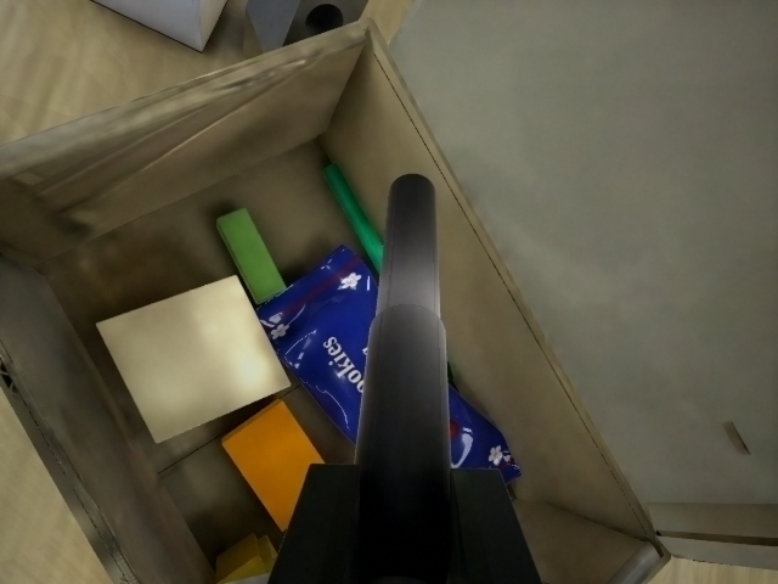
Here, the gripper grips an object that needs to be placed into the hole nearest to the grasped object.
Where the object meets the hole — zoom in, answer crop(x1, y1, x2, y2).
crop(240, 0, 700, 460)
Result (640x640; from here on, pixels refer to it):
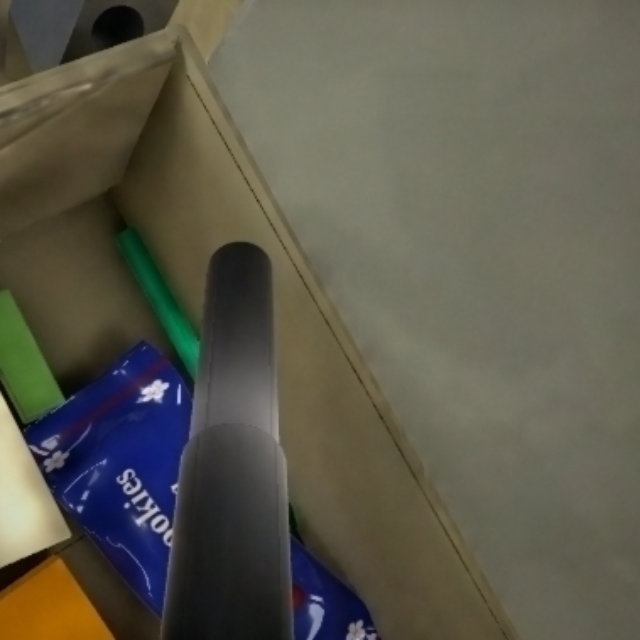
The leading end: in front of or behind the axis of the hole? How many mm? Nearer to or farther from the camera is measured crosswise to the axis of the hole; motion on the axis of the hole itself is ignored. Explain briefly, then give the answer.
Leading end at (240, 269), hole at (118, 31)
Gap along the axis ≈ 100.2 mm
Pushed straight in, it lands at (112, 4)
Its miss has a component of 26.8 px toward the viewer
Scale that way ≈ 3.09 px/mm
Offset = 26.8 / 3.09 = 8.7 mm
Answer: in front, 8.7 mm
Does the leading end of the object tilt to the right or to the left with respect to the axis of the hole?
right
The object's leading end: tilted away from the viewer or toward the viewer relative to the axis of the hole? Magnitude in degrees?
away, 31°
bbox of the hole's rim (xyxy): [91, 5, 144, 56]
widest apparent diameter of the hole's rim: 56 px
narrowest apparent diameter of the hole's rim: 48 px
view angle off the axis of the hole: 38°
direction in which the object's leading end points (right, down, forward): [0.05, -0.63, 0.78]
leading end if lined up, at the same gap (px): (241, 291)
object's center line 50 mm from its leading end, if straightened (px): (331, 459)
